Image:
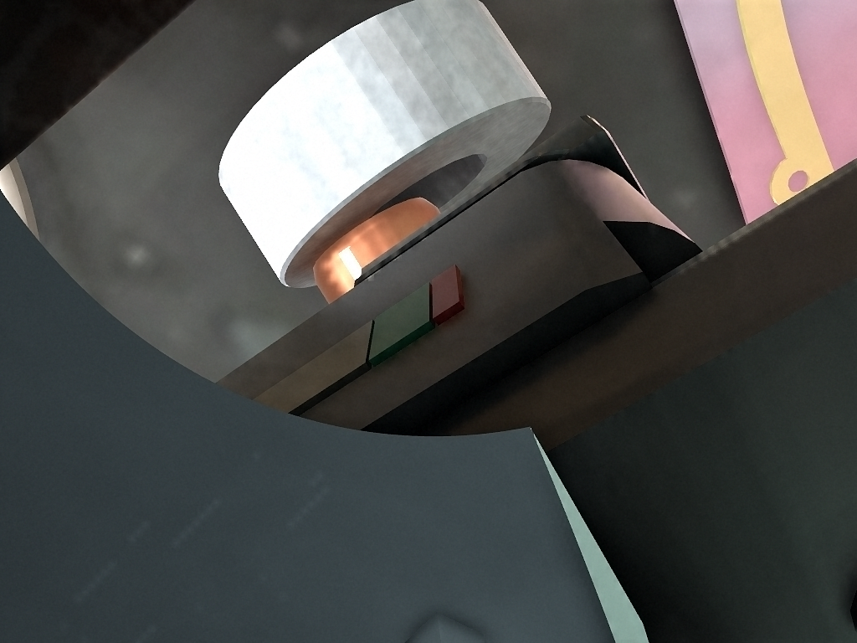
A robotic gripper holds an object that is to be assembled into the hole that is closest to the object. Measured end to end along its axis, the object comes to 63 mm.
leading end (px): (370, 235)
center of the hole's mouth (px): (419, 203)
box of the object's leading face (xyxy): [310, 195, 428, 273]
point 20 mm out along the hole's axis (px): (476, 292)
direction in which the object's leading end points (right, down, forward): [-0.54, -0.84, 0.05]
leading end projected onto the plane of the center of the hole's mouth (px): (366, 230)
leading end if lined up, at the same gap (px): (422, 208)

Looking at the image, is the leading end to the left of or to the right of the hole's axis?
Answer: left

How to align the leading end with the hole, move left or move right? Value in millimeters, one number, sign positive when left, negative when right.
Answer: -11

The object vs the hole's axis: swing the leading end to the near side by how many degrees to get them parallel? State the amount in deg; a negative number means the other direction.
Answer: -0.5

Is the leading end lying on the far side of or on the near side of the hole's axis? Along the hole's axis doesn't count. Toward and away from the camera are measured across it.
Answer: near side

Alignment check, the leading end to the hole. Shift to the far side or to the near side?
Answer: far side

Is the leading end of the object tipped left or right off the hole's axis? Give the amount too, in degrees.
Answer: 0.3° right
